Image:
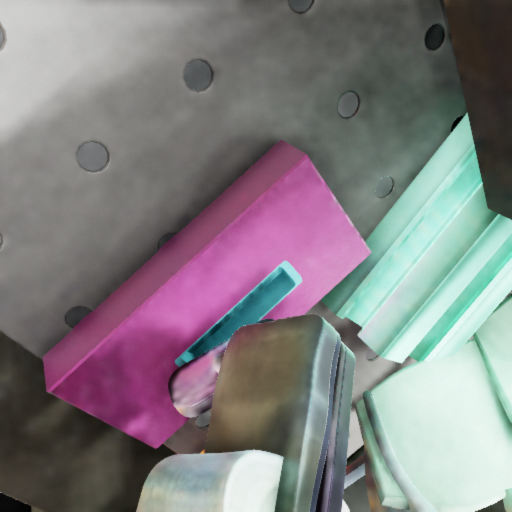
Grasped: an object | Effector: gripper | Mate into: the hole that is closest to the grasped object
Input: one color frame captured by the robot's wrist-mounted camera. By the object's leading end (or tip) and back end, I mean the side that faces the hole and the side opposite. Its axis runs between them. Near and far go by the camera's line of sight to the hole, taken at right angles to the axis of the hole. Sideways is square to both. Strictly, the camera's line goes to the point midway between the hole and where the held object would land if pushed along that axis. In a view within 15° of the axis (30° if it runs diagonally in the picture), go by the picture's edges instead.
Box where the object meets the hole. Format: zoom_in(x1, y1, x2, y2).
zoom_in(30, 230, 290, 490)
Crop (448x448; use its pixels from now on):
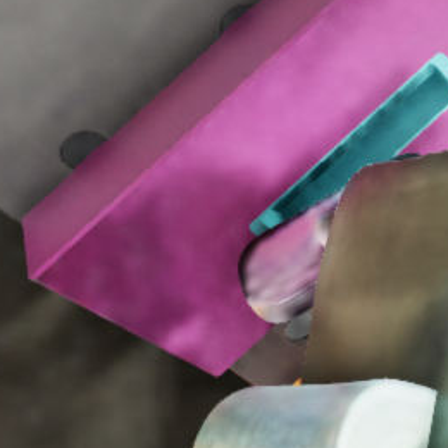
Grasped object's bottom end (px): (331, 204)
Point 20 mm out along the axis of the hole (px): (429, 253)
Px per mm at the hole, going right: 7.6
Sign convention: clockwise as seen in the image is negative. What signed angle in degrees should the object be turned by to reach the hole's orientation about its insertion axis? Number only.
12
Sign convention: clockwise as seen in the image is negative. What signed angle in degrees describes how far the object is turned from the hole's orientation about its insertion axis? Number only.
-12
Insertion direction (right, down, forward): [-0.41, -0.45, 0.79]
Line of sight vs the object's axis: 44 degrees
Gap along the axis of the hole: 4 mm
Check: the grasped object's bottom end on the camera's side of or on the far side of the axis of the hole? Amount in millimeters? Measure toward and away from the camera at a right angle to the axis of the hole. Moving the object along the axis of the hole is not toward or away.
0 mm
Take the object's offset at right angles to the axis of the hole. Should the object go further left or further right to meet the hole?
right
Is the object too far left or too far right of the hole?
left
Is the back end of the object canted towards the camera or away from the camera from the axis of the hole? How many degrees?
0 degrees
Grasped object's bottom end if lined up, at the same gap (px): (374, 174)
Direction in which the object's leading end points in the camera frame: [-0.34, -0.49, 0.80]
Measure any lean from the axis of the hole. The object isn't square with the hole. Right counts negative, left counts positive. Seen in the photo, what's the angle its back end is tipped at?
5°
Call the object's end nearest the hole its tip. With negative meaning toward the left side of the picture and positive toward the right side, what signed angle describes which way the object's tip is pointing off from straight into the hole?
+5°
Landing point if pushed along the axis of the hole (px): (319, 184)
